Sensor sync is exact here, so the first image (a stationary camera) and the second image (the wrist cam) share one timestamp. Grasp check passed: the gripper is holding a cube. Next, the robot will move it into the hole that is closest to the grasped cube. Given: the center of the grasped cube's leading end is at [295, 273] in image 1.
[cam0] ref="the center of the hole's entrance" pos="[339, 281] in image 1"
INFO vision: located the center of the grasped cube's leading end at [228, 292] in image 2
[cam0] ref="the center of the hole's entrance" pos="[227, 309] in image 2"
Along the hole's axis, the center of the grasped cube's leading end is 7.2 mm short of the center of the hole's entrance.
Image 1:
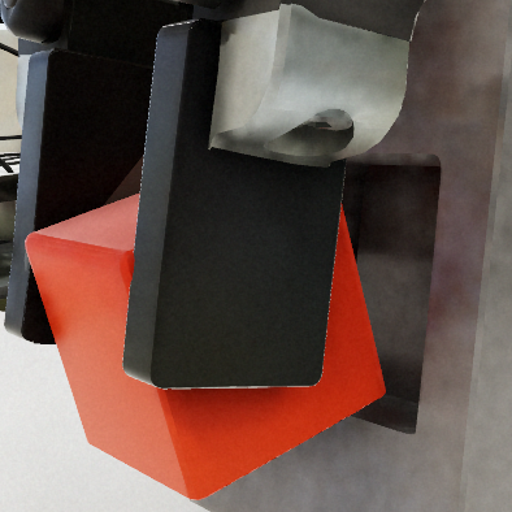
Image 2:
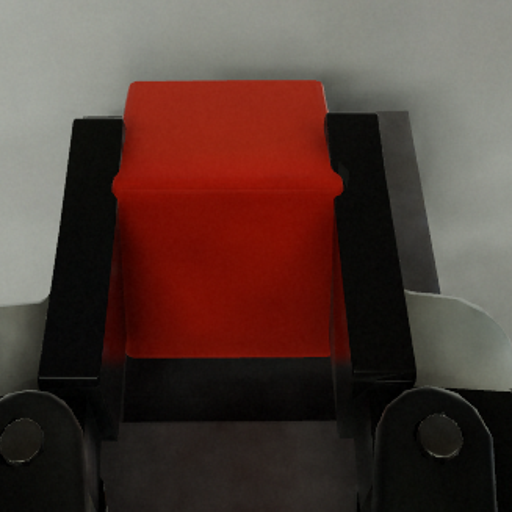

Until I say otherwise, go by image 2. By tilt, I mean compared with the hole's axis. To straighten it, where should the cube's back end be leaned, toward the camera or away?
It should be leaned toward the camera.
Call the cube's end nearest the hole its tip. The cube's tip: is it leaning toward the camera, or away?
toward
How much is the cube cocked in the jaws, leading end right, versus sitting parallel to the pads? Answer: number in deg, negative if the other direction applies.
0
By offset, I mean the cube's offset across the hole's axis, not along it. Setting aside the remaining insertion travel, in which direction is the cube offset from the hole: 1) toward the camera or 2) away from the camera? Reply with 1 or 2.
1
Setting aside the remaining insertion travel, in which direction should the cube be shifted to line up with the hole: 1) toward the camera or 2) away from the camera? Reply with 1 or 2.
2
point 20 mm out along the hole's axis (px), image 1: [214, 274]
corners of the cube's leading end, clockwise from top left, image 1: [209, 165], [339, 170], [391, 394], [260, 355]
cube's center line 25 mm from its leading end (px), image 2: [227, 153]
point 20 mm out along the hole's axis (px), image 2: [224, 247]
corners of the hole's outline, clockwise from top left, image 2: [122, 215], [331, 212], [351, 420], [106, 422]
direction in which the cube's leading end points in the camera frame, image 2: [0.02, 0.90, 0.43]
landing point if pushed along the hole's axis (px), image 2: [229, 313]
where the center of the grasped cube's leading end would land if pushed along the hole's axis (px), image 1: [338, 276]
